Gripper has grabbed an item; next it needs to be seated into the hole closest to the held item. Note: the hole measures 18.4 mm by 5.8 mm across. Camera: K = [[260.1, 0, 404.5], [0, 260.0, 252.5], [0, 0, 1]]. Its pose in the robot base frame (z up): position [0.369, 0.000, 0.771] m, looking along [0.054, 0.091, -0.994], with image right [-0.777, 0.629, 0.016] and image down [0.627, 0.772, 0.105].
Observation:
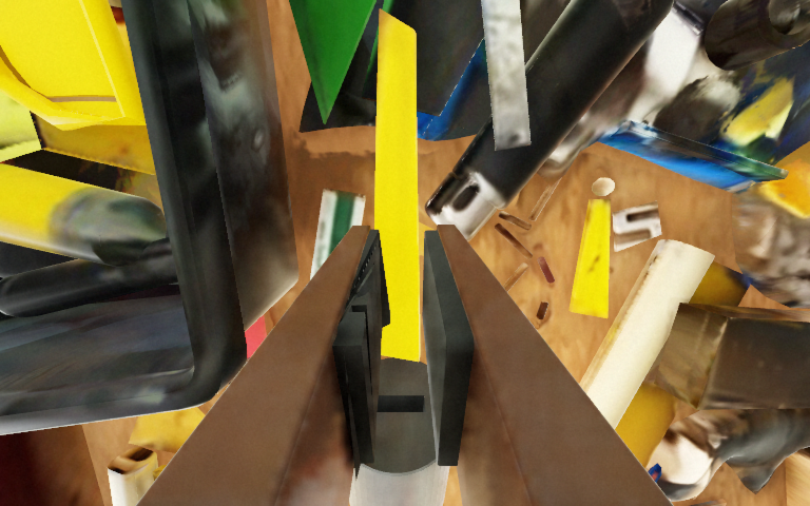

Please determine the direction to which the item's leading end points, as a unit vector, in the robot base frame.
[0.60, 0.72, -0.33]
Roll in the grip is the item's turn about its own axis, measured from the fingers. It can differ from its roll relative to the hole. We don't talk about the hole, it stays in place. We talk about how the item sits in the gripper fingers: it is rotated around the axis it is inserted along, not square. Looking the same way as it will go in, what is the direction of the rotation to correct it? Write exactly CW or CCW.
CCW
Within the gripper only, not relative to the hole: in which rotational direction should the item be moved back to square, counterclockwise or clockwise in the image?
Counterclockwise
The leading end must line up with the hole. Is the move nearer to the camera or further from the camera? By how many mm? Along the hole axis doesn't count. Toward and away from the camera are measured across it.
nearer, 4 mm
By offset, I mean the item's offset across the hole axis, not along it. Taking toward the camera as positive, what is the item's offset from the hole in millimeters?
-4 mm
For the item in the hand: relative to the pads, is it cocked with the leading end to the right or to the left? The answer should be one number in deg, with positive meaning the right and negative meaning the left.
-2
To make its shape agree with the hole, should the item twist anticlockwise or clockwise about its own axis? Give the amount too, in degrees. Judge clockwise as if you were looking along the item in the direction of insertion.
anticlockwise, 12°
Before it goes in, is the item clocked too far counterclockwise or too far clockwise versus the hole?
clockwise
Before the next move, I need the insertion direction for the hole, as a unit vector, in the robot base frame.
[0.60, 0.72, -0.34]
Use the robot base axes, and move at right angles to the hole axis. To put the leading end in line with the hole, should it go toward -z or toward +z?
+z
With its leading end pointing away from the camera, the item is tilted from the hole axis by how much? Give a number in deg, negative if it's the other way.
-1
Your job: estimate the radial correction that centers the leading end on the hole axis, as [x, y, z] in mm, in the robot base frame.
[0.6, 1.5, 4.1]
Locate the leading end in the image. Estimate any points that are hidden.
(396, 354)
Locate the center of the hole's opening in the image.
(397, 403)
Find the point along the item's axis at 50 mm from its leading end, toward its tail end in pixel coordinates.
(397, 199)
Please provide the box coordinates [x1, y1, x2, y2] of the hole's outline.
[368, 395, 425, 412]
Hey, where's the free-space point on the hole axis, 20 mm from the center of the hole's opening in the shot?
(397, 360)
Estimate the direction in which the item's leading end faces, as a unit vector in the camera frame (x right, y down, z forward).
[-0.02, 0.90, 0.43]
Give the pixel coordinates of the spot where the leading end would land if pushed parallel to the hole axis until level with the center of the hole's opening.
(396, 391)
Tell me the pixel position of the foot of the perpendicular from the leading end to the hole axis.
(397, 366)
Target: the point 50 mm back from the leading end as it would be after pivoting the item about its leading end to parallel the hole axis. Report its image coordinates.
(396, 200)
